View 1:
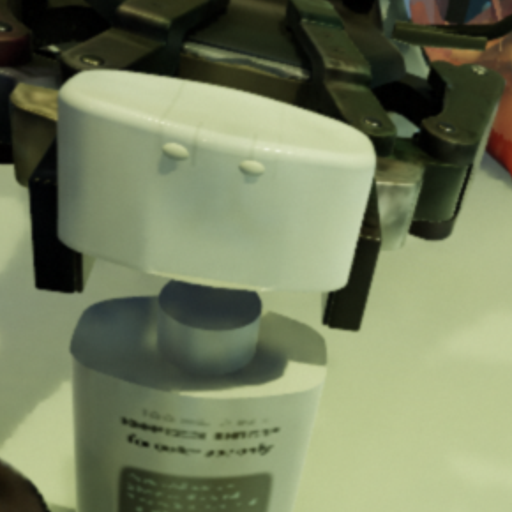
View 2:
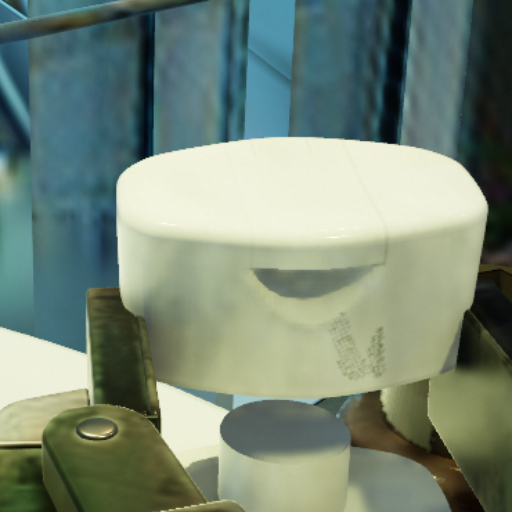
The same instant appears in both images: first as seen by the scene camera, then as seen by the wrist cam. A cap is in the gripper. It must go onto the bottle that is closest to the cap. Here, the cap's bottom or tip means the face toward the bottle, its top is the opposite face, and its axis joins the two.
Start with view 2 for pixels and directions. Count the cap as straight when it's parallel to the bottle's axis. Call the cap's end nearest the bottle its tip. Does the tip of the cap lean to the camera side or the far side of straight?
It leans to the far side, by 8°.
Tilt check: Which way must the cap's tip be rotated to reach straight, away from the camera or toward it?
The tip must be rotated 8° toward the camera.
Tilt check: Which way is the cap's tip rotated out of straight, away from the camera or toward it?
The tip is rotated 8° away from the camera.
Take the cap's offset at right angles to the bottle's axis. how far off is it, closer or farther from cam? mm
farther, 2.7 mm
